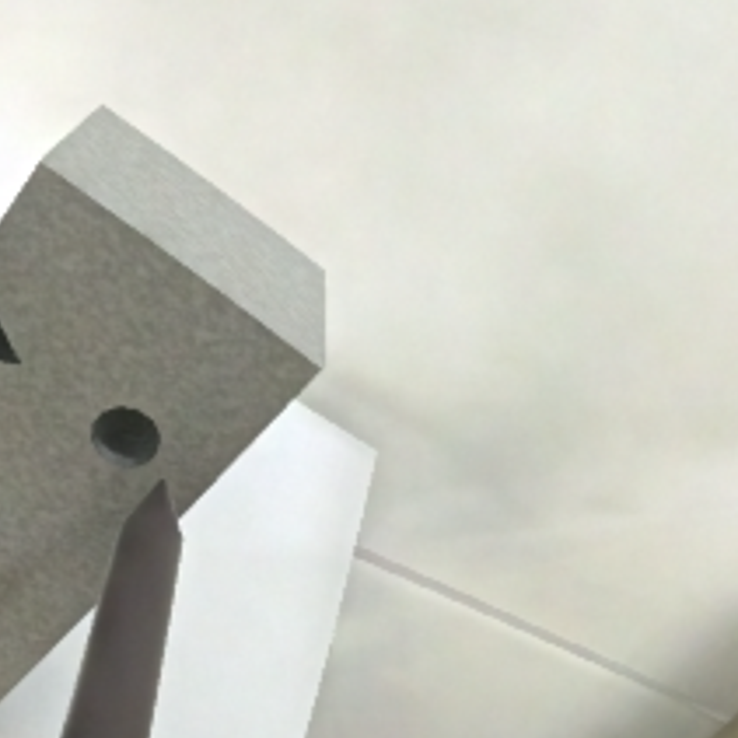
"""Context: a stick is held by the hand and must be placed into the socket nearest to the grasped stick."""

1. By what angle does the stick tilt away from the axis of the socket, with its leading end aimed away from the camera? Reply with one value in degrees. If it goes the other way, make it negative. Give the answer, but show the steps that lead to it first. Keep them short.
If it were straight, the stick would be seen about 33° from end-on
It's seen about 30° from end-on
Its back end leans 33 - 30 = 3° towards the camera, so its leading end points away from the camera
=> +3
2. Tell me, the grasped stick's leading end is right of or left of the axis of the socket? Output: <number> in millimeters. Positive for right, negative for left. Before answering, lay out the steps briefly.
Leading end at (162, 481), socket at (125, 437)
Gap along the axis ≈ 6.1 mm
Pushed straight in, it lands at (169, 458)
Its miss has a component of 48.1 px right
Scale that way ≈ 7.19 px/mm
Offset = 48.1 / 7.19 = 6.7 mm
=> +6.7
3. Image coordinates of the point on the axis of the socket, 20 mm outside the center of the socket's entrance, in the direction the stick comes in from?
(95, 518)
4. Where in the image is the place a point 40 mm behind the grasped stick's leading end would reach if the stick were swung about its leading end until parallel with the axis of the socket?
(102, 689)
